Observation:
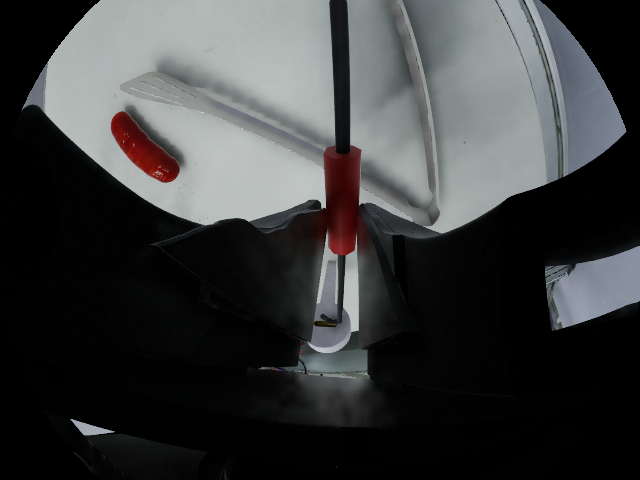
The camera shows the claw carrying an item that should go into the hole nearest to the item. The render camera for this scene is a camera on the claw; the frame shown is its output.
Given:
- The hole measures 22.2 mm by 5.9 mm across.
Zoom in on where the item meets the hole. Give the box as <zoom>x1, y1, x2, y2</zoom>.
<zoom>280, 250, 380, 350</zoom>
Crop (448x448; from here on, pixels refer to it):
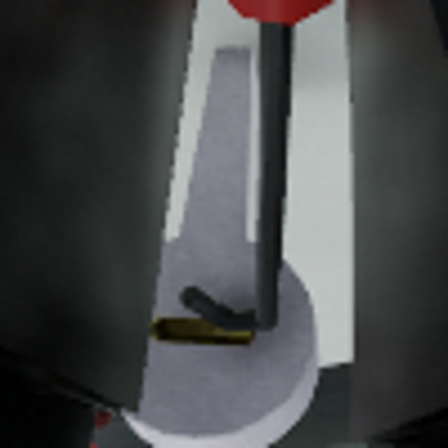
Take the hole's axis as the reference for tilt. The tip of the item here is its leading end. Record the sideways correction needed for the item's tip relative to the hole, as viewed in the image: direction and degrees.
Right, 6°
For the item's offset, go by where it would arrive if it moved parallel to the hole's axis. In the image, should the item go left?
Yes
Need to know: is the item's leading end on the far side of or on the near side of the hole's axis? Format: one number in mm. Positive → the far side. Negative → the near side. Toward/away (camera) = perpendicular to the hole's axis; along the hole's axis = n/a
-3
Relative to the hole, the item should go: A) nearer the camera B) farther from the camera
B
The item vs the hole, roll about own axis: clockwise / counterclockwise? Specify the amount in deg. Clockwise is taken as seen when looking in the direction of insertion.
6° clockwise
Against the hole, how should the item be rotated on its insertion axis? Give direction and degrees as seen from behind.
Anticlockwise 6°
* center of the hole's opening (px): (201, 331)
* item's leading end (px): (231, 325)
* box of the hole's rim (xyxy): [152, 317, 251, 345]
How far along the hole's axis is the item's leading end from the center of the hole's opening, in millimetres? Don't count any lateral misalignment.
Unclear at this size: probably 0 to 9 mm. A closer look would settle it.
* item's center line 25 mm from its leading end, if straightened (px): (216, 280)
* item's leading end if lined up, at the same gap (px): (198, 324)
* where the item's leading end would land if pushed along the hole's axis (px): (233, 332)
